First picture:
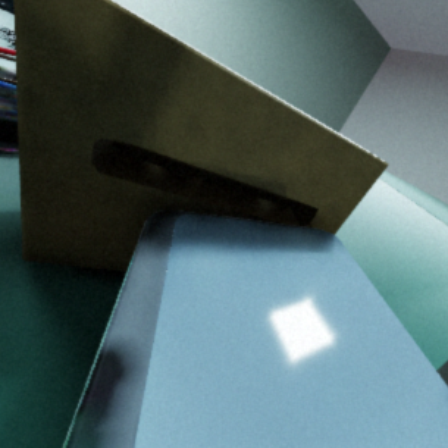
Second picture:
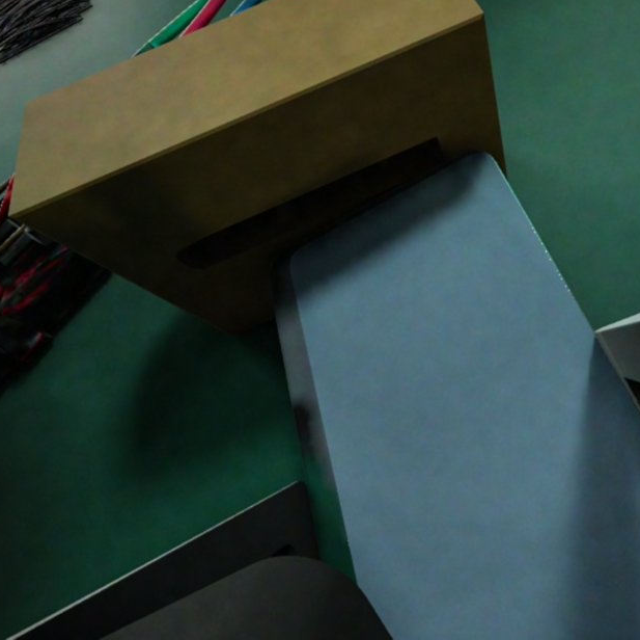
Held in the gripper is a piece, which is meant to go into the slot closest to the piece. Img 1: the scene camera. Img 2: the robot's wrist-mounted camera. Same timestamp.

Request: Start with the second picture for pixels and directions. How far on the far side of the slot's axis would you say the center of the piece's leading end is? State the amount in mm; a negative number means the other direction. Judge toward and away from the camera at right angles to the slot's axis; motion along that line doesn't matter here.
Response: +8
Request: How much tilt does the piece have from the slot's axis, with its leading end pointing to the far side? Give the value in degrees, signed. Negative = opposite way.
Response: +1
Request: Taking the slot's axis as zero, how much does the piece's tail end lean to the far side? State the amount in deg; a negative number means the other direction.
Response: -1
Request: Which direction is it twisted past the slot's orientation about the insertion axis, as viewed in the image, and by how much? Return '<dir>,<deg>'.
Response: counterclockwise,8
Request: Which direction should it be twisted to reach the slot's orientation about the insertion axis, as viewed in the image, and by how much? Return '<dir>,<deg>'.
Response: clockwise,8
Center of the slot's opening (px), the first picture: [228, 193]
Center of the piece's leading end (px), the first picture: [253, 225]
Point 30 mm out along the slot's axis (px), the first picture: [237, 250]
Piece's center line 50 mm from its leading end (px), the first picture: [288, 347]
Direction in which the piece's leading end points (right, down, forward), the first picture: [-0.26, -0.56, 0.79]
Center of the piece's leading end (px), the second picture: [374, 205]
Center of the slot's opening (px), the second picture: [313, 206]
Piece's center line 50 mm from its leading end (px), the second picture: [427, 351]
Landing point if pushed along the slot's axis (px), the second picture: [374, 204]
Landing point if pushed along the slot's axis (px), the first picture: [253, 224]
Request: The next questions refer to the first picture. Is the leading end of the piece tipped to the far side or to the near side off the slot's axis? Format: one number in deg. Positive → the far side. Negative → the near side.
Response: +1
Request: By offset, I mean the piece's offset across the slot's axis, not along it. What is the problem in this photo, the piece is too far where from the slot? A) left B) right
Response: B
